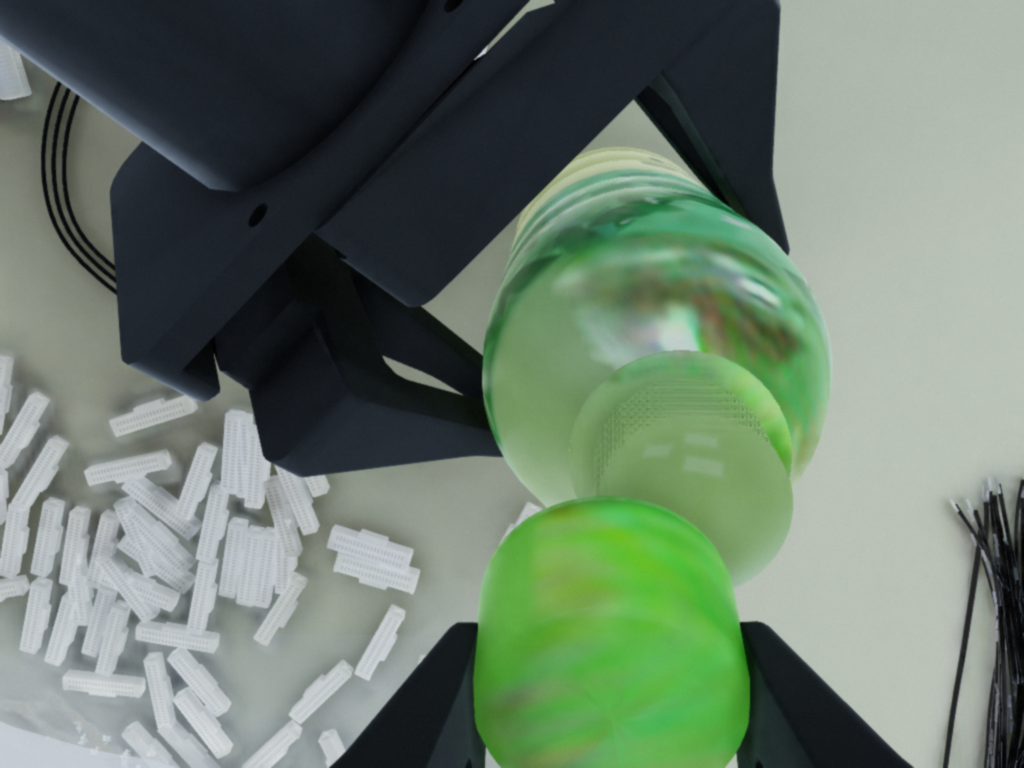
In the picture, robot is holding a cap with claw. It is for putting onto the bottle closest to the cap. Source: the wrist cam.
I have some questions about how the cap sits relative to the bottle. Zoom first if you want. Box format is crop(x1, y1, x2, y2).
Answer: crop(230, 188, 810, 768)
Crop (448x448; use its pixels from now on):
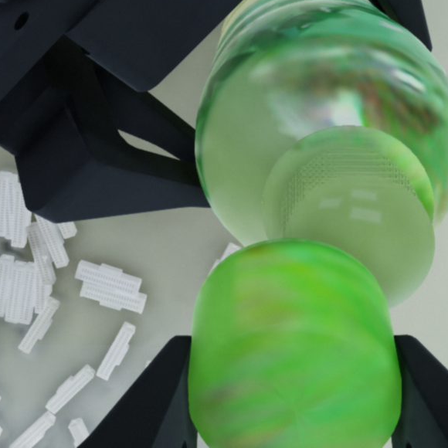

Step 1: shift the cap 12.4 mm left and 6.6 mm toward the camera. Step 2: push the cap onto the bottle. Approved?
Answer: Not yet. That move goes the wrong way. Swing the cap's rear end 11.4 degrees toward the camera, pivoting on its leading end. Move the cap 12.4 mm right and 6.6 mm toward the camera. Then slide it straight on.

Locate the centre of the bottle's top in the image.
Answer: (358, 247)

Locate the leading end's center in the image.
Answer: (289, 316)

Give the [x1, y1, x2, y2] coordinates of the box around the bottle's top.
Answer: [283, 176, 435, 315]

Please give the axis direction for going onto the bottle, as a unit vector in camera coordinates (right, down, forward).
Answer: [0.06, -0.28, 0.96]

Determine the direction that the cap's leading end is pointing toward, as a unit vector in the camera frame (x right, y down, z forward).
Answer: [0.05, -0.46, 0.88]

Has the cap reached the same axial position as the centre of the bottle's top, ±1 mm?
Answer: no

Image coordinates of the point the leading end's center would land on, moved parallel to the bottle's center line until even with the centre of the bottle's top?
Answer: (288, 295)

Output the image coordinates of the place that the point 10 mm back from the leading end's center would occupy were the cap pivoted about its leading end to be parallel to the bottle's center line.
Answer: (291, 350)
